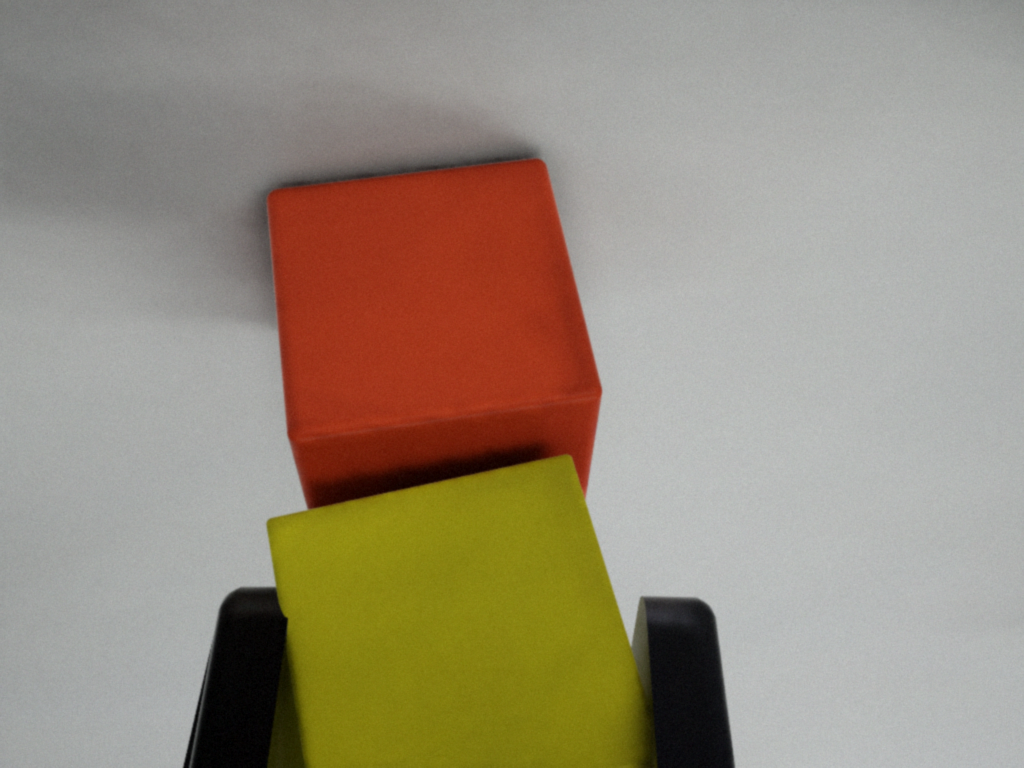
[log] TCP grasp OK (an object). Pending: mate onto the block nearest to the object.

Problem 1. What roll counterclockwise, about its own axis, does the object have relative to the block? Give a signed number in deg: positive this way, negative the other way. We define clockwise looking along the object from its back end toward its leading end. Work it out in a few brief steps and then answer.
Across its leading end, its midline runs from (287, 580) to (563, 518)
Matched to the block, that would run from (287, 579) to (563, 519)
So it's rolled about 0°
So: 0
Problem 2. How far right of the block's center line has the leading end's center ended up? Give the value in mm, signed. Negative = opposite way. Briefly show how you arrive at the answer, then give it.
Leading end at (427, 548), block at (452, 489)
Gap along the axis ≈ 3.6 mm
Pushed straight on, it lands at (422, 517)
Its miss has a component of 34.2 px left
Scale that way ≈ 9.66 px/mm
Offset = 34.2 / 9.66 = 3.5 mm
So: -3.5
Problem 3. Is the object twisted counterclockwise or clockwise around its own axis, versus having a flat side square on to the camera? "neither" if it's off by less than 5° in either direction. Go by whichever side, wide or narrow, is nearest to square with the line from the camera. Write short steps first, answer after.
Across its leading end, its midline runs from (287, 580) to (563, 518)
Square to the camera, that would run from (288, 582) to (563, 515)
So it's rolled about 3° clockwise
So: neither
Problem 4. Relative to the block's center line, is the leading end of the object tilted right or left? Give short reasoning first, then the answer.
Leading end at (427, 548)
20 mm back along its center line: (471, 736)
If it were straight, that would be at (458, 738)
The difference has a component of 12.4 px right
At about 10.49 px/mm, that's 12.4 / 10.49 = 1.2 mm
Its back end leans asin(1.2 / 20) = 3° that way, so its leading end points left
So: left
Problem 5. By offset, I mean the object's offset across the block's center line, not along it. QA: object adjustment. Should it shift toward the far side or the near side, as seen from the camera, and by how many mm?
Near side, 5.2 mm
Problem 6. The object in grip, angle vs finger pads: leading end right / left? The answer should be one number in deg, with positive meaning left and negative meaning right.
14
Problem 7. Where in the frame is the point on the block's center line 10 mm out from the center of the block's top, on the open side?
(468, 579)
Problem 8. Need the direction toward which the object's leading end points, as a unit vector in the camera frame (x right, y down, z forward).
[-0.24, -0.83, 0.50]
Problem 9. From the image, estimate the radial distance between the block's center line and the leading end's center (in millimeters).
6.3
